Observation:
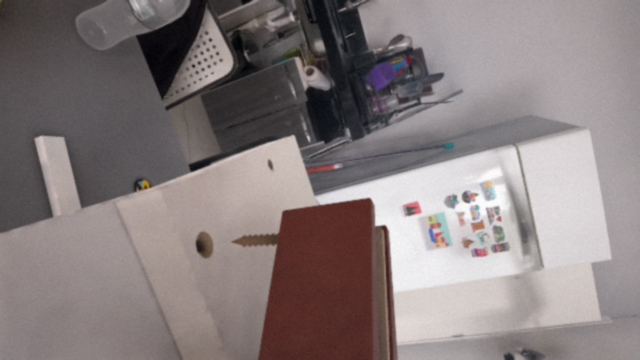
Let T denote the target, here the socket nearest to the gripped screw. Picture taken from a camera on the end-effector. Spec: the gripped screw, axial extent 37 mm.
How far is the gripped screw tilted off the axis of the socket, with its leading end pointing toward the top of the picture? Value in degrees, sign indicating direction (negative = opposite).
8.2
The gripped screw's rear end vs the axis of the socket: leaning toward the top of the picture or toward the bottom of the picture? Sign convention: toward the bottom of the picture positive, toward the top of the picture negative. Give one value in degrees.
8.2
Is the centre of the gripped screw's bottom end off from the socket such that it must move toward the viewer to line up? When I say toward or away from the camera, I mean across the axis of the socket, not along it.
Yes
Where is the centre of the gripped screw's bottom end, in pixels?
[230, 241]
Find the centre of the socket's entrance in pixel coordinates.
[204, 244]
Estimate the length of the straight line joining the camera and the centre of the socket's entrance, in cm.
10.6 cm
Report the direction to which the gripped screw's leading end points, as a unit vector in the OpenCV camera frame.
[-0.94, 0.10, 0.32]
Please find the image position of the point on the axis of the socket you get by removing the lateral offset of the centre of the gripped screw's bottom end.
[222, 240]
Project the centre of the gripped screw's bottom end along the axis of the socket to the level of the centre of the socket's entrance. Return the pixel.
[213, 245]
